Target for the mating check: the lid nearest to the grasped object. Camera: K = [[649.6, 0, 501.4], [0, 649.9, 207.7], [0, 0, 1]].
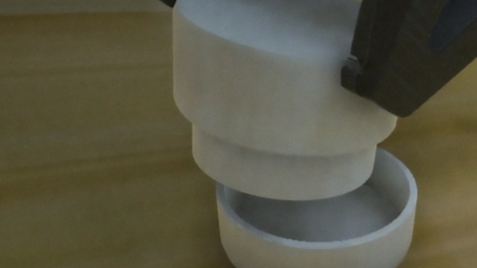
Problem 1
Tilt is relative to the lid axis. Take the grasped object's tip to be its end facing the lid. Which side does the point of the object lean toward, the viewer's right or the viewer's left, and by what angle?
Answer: The viewer's left, 5°
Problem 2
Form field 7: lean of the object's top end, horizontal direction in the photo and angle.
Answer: Right, 5°
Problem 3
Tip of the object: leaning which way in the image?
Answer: Left
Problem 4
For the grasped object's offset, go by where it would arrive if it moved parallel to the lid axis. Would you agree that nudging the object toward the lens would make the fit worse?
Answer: No
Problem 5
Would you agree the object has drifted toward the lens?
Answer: No
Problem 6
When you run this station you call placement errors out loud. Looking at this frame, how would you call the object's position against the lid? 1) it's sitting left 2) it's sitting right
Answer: 1
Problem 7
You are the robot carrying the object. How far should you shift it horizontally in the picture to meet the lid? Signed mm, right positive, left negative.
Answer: +6 mm
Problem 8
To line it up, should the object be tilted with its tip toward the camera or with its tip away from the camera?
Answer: Tilt it 5° with its tip away from the camera.
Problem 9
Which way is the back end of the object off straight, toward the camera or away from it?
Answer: Away from the camera, by 5°.
